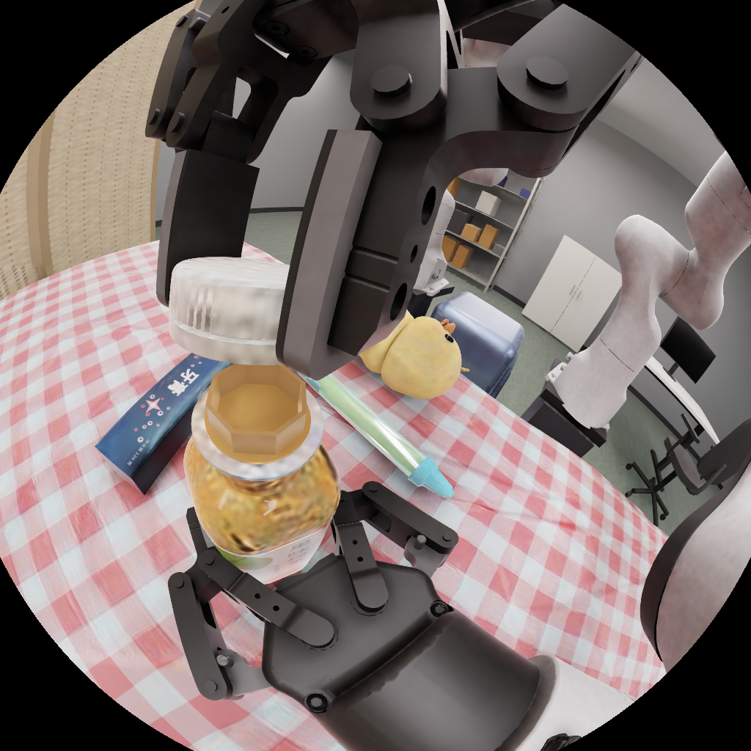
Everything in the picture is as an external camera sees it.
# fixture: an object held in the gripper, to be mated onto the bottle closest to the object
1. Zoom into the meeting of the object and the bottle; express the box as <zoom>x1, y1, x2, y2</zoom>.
<zoom>50, 170, 380, 500</zoom>
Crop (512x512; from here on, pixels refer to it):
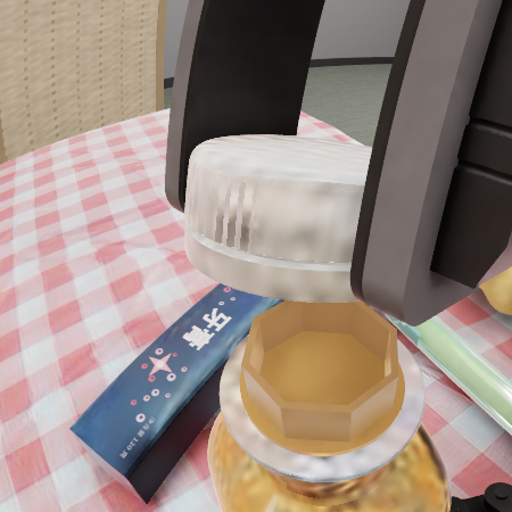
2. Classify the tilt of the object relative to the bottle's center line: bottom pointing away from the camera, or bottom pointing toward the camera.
toward
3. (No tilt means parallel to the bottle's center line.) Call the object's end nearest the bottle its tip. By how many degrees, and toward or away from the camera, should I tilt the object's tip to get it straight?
15 degrees, away from the camera.
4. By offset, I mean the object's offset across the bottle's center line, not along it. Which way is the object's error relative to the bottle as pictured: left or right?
Left
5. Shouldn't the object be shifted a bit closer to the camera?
No
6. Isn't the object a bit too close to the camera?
Yes
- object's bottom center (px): (308, 246)
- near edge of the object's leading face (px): (306, 303)
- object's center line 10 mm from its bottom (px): (317, 176)
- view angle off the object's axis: 70°
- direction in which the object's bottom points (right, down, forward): [-0.26, 0.87, 0.41]
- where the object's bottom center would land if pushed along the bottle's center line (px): (308, 355)
